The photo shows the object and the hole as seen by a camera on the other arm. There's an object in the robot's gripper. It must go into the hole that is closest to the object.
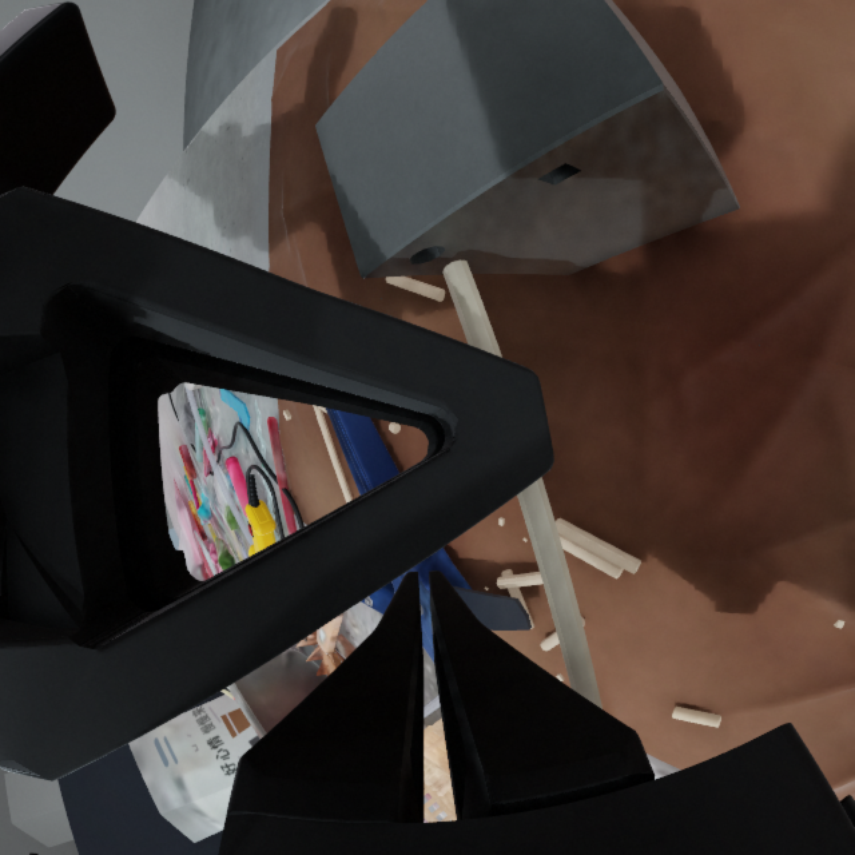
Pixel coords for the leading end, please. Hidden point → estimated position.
[454, 266]

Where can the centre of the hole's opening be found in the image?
[427, 255]

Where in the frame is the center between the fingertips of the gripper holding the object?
[535, 423]

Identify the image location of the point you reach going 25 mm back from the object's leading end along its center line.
[507, 417]

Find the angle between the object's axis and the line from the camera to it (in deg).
66

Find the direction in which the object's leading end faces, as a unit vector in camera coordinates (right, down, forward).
[-0.30, -0.95, 0.09]

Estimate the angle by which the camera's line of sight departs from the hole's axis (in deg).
72

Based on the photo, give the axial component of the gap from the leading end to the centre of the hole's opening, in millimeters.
2.5

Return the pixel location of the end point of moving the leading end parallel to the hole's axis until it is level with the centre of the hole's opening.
[449, 252]

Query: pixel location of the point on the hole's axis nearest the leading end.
[432, 270]

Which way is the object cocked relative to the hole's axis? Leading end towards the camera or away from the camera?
away

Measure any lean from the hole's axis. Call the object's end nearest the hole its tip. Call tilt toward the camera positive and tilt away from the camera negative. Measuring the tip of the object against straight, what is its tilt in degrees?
-8°

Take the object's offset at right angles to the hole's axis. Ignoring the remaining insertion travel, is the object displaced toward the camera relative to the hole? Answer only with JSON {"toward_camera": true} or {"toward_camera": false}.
{"toward_camera": false}

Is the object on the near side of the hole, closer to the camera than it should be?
No
